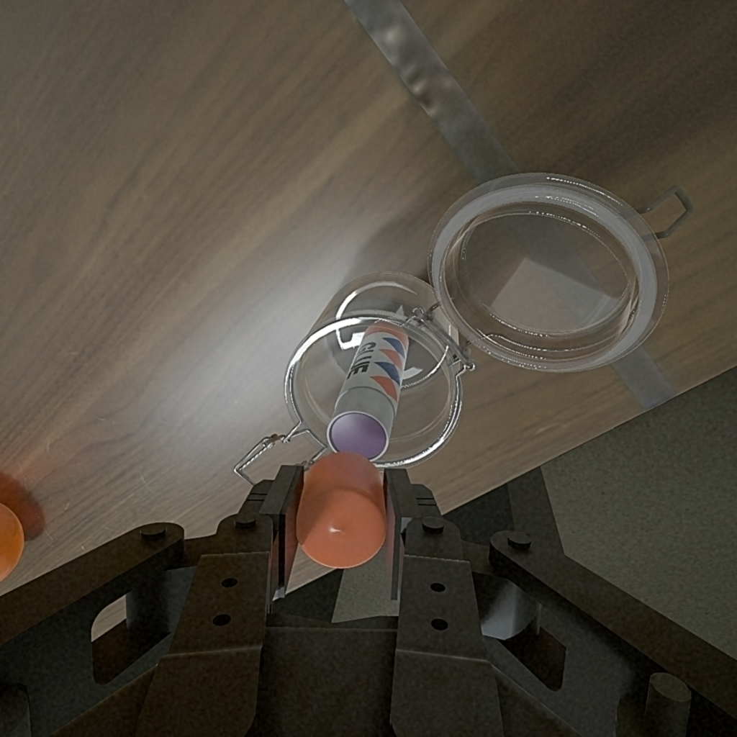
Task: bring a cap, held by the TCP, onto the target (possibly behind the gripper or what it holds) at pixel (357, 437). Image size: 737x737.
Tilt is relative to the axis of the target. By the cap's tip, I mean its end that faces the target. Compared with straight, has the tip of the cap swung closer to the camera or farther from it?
farther
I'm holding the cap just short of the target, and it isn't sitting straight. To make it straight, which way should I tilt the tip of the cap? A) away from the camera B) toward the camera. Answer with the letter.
B
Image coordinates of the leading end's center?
x=343, y=488
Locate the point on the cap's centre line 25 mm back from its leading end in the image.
x=341, y=530
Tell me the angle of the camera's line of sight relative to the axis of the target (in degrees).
36°
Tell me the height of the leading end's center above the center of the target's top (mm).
30.5 mm
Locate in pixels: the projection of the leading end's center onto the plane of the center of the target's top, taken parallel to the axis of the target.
x=358, y=437
